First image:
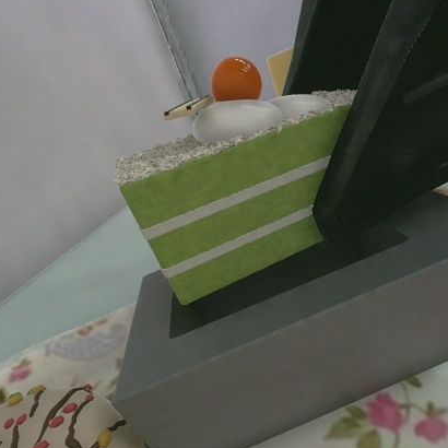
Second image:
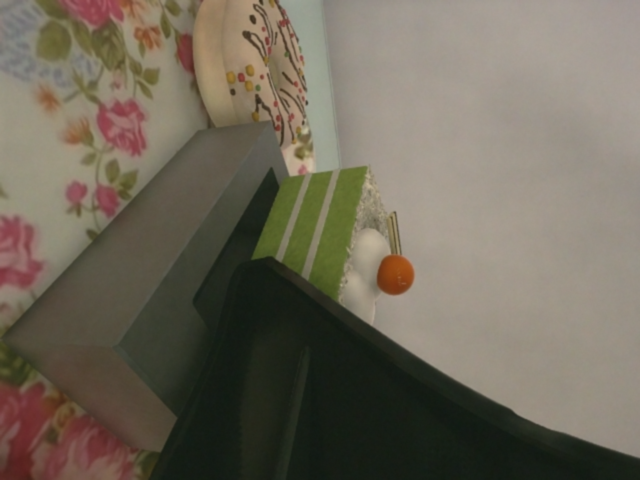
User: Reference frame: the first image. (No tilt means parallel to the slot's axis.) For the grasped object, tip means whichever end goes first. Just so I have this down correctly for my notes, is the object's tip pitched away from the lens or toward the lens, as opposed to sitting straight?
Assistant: Away
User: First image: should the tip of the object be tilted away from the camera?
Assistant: no
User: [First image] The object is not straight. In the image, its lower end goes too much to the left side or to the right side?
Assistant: left
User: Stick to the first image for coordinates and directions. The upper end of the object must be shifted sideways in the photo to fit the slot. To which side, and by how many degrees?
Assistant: Left, 4°
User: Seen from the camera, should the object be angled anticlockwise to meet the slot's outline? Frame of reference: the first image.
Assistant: No
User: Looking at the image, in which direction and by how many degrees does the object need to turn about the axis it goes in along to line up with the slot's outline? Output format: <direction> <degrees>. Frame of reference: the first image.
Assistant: clockwise 10
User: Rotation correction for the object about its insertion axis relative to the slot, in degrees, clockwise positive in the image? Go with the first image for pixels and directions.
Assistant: +10
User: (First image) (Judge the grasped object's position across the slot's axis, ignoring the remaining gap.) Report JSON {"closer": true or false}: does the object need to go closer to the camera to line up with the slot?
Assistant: {"closer": true}
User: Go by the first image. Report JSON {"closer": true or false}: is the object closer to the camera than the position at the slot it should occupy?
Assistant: {"closer": false}
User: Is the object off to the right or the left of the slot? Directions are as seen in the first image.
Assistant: It's off to the right.
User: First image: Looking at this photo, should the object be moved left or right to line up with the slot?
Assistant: It should be moved left.
